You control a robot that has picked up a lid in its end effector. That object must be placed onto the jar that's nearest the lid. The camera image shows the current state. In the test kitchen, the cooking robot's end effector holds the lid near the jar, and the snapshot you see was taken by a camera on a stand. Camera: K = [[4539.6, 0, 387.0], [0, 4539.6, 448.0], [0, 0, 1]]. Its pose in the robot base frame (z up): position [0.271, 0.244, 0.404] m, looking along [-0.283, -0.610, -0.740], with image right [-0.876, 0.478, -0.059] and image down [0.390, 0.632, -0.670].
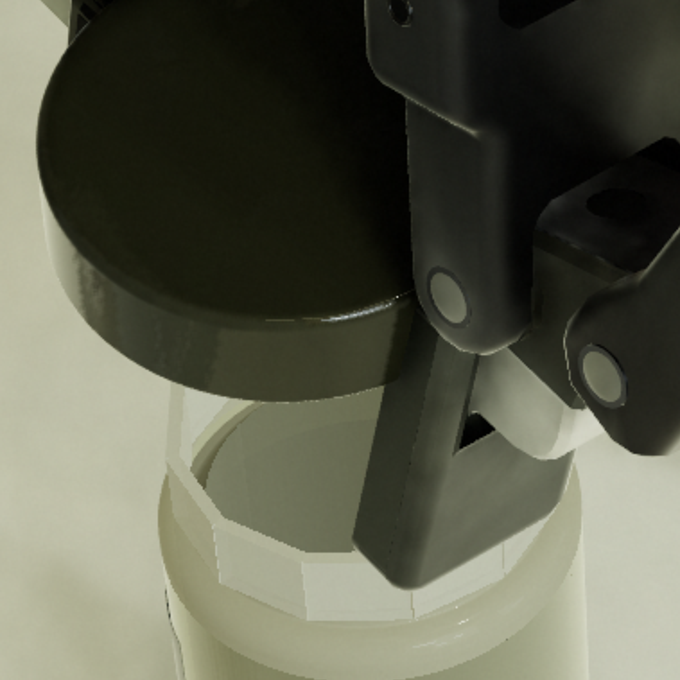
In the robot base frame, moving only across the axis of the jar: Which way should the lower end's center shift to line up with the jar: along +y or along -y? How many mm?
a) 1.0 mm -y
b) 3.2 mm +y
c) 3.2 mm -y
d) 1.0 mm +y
a

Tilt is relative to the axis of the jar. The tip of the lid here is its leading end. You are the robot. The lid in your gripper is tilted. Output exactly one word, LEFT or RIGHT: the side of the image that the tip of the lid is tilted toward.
LEFT

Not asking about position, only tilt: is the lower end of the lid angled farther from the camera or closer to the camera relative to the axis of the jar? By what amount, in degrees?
farther, 7°

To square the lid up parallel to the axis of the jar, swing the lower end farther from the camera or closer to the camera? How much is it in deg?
closer, 7°

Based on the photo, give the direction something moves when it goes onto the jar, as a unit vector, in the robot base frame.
[0.00, 0.00, -1.00]

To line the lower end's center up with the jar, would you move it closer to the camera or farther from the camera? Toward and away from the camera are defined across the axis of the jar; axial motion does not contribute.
farther

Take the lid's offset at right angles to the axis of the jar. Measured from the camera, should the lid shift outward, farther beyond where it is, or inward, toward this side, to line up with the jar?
Outward

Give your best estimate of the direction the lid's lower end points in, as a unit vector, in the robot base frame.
[-0.01, -0.12, -0.99]

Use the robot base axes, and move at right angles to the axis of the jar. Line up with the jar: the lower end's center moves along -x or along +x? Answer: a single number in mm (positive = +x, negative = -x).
-5.8

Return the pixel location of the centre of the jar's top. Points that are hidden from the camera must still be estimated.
x=360, y=416

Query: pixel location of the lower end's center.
x=287, y=208

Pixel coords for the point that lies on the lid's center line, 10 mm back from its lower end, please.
x=284, y=138

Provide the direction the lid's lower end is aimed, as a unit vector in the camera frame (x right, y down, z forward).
[0.01, 0.58, 0.81]

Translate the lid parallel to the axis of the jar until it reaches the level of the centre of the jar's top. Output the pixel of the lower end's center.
x=312, y=445

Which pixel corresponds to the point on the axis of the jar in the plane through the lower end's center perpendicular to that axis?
x=337, y=178

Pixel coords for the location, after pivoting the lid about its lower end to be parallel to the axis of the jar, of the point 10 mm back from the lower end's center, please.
x=278, y=129

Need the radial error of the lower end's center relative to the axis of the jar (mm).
5.9 mm
